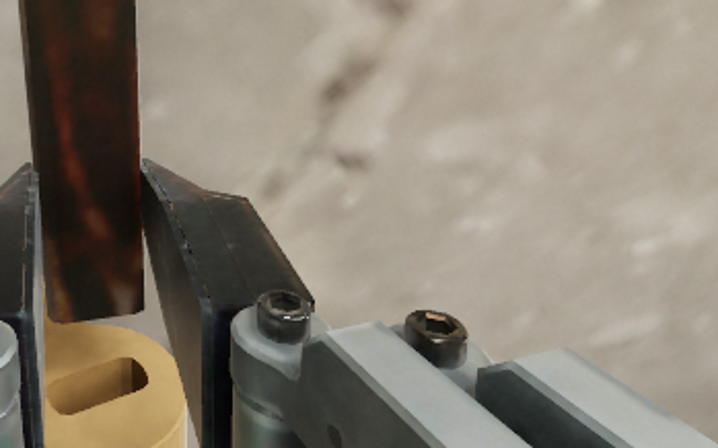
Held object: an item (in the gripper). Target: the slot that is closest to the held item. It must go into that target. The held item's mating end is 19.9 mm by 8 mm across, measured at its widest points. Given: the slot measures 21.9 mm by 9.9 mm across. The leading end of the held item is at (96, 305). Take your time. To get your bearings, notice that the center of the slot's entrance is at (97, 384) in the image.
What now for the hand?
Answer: Twist the item 13.3° anticlockwise, as seen from its back end. Then guide it straight in.
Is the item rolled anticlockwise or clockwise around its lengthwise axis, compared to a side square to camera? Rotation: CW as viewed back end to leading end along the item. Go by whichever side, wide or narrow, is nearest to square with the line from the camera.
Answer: anticlockwise
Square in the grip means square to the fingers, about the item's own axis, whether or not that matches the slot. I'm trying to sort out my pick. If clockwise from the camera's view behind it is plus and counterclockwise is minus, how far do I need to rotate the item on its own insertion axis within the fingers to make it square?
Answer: 6.7°
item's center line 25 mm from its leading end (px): (89, 197)
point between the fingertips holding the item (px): (85, 172)
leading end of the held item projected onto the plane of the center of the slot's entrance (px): (100, 385)
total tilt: 0.3°
